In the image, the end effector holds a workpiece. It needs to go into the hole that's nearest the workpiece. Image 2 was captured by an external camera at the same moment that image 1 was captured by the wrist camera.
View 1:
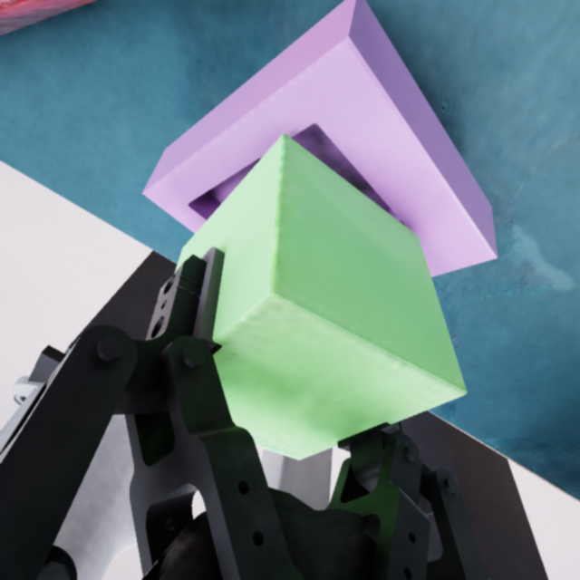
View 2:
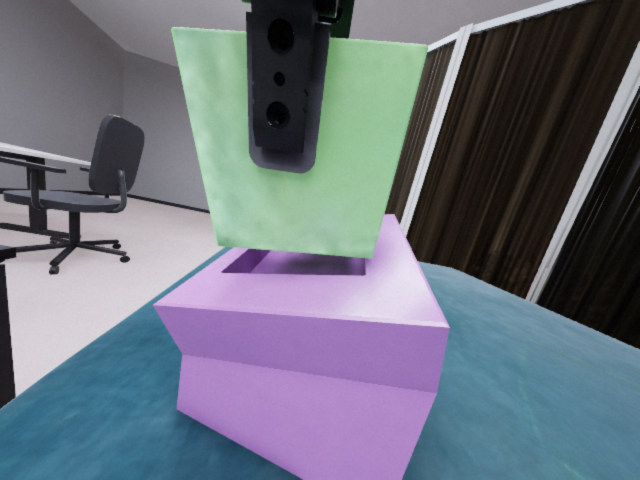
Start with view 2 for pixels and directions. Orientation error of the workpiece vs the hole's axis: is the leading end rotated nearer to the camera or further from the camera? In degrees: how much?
3 degrees further
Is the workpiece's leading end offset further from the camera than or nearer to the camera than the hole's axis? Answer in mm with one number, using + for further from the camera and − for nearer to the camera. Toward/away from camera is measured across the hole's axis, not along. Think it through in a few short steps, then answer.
View 2: leading end at (302, 226), hole at (305, 242)
View 1: leading end at (296, 242), hole at (302, 224)
Let g be the gap along the axis, d the offset away from view 2's camera, and s the offset to the right in view 2
s ≈ -0.2 mm
In view 2 it looks 9.5 mm out along the axis: 0.92 g + 0.39 d = 9.5
In view 1 it looks -0.5 mm across the axis (right is positive): -0.93 d + 0.36 s = -0.5
Solving: g = 10.1 mm, d = 0.5 mm
Answer: 0.5
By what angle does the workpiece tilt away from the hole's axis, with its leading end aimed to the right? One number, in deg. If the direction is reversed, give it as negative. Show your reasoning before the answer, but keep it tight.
Leading end at (302, 226)
20 mm back along its center line: (303, 192)
If it were straight, that would be at (297, 192)
The difference has a component of 6.8 px to the right
At about 1.79 px/mm, that's 6.8 / 1.79 = 3.8 mm
Its tail end leans asin(3.8 / 20) = 11° that way, so its leading end points to the left
Answer: -11
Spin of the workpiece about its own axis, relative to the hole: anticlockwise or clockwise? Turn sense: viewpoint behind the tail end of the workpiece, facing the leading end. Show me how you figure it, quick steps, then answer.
Across its leading end, its midline runs from (245, 222) to (360, 231)
Matched to the hole, that would run from (250, 218) to (360, 235)
So it's rolled about 10° anticlockwise
Answer: anticlockwise
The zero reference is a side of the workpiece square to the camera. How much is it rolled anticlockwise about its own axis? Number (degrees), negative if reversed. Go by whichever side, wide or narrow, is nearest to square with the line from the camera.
-6
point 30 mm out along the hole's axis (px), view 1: (289, 281)
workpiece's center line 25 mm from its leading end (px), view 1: (294, 287)
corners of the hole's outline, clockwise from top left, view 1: (186, 204), (318, 119), (421, 244), (292, 289)
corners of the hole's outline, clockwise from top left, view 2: (217, 273), (276, 225), (365, 221), (365, 275)
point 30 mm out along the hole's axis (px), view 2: (297, 193)
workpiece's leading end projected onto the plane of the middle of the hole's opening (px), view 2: (305, 241)
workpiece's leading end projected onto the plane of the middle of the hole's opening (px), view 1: (301, 223)
